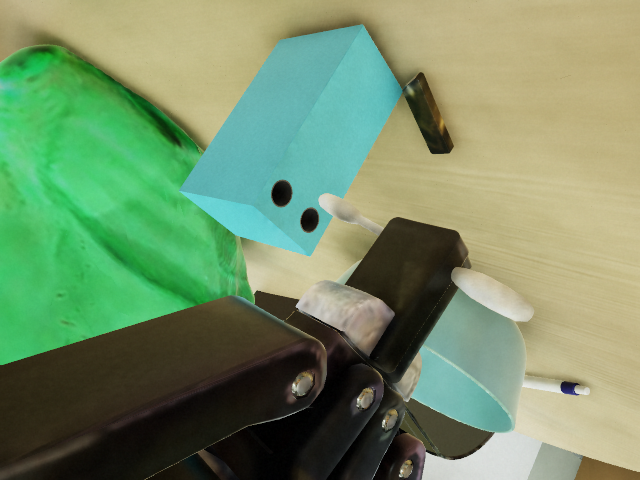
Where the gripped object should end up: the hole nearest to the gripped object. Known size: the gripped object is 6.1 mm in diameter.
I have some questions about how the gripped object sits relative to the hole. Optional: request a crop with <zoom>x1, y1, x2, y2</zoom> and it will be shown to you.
<zoom>200, 90, 390, 280</zoom>
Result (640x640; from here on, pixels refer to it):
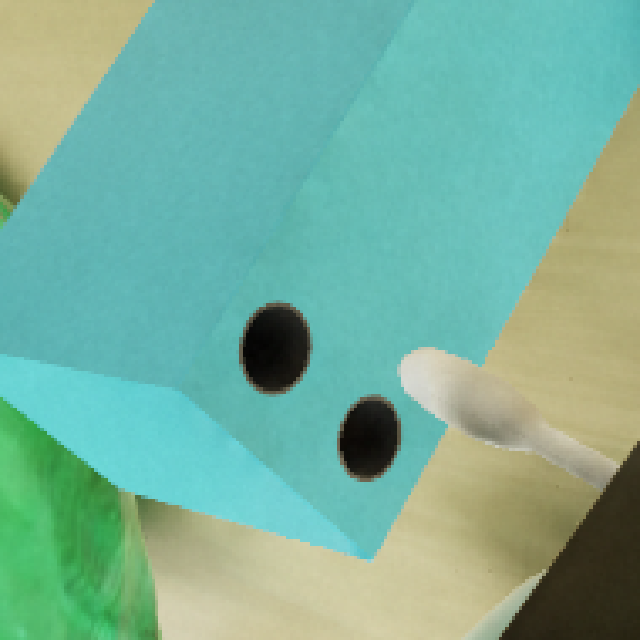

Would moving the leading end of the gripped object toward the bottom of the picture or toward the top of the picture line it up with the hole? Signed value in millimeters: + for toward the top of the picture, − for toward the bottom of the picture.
-0.5

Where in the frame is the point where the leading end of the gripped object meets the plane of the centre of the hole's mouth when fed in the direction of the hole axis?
(236, 337)

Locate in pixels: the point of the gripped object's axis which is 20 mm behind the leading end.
(526, 430)

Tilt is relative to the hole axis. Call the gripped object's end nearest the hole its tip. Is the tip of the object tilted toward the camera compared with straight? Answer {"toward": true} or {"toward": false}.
{"toward": false}

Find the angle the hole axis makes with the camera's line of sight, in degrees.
40

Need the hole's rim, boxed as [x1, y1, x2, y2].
[242, 305, 308, 391]

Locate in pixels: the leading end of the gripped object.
(410, 365)

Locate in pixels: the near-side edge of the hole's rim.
(243, 343)

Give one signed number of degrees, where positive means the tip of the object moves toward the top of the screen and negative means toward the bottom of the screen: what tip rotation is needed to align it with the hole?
-12

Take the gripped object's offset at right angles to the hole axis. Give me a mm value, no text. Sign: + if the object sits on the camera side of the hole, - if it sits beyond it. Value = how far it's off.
6.0

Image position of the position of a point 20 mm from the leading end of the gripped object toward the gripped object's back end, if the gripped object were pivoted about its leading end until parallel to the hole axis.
(562, 389)

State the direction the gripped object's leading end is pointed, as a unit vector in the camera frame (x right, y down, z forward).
[-0.52, -0.36, 0.77]

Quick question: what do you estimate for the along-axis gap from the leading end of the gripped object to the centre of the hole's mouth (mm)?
28.0

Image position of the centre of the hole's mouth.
(276, 348)

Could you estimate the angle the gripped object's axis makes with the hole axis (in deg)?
15
